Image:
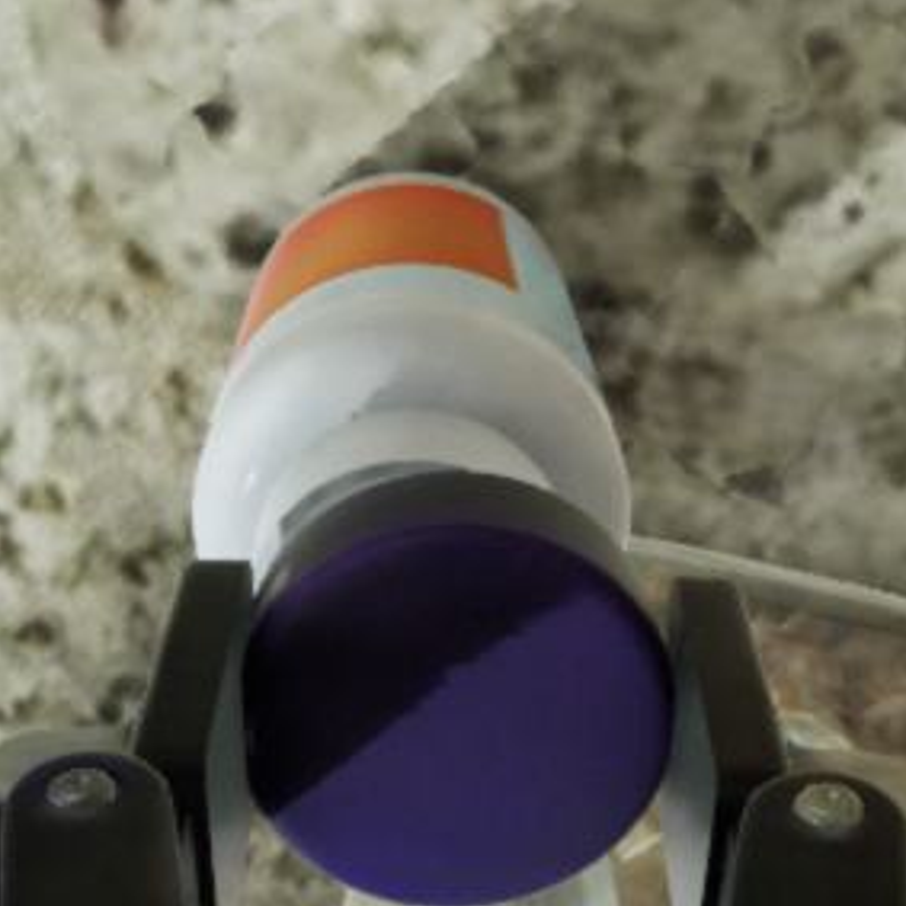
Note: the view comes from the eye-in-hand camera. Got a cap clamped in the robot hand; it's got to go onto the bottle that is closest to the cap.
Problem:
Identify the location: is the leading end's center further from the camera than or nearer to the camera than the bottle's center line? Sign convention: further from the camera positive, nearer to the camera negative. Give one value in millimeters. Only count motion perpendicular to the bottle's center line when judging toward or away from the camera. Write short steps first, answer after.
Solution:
Leading end at [451, 659], bottle at [412, 616]
Gap along the axis ≈ 9.3 mm
Pushed straight on, it lands at [448, 616]
Its miss has a component of 0.8 px further from the camera
Scale that way ≈ 8.77 px/mm
Offset = 0.8 / 8.77 = 0.1 mm
Answer: 0.1
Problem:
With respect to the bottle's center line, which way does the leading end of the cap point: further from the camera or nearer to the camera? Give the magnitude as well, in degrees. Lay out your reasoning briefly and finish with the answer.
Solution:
If it were straight, the cap would be seen about 29° from end-on
It's seen about 29° from end-on
Its rear end leans 29 - 29 = 0°
Answer: 0°
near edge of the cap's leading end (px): [447, 467]
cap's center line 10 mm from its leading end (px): [455, 712]
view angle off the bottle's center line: 27°
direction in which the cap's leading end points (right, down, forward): [-0.07, -0.42, 0.91]
